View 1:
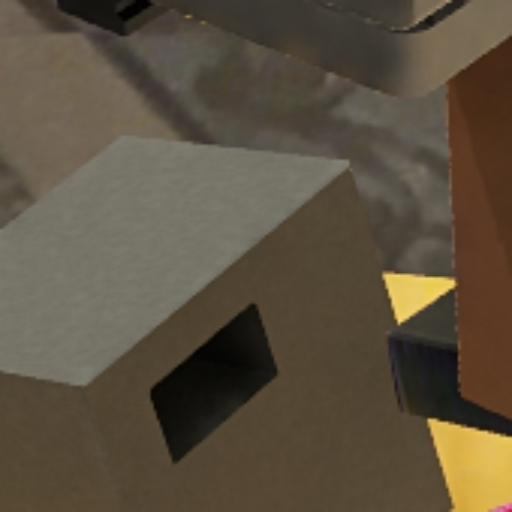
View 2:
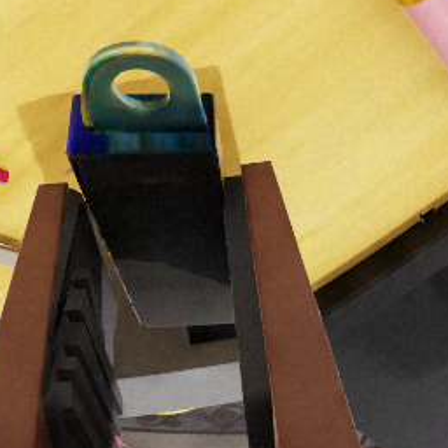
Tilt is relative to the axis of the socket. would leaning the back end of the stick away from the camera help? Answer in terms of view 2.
no

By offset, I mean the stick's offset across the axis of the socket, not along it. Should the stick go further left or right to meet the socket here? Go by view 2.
right

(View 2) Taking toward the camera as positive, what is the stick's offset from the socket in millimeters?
6.9 mm

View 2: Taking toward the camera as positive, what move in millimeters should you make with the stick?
-6.9 mm

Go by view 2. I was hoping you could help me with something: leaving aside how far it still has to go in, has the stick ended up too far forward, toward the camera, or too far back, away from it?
forward

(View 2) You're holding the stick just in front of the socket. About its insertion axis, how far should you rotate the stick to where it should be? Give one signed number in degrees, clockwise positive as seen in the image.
-7°

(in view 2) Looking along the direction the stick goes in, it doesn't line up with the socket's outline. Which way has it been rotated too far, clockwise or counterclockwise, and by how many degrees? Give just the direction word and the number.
clockwise 7

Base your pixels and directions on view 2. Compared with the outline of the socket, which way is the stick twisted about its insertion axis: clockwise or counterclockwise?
It's twisted clockwise.
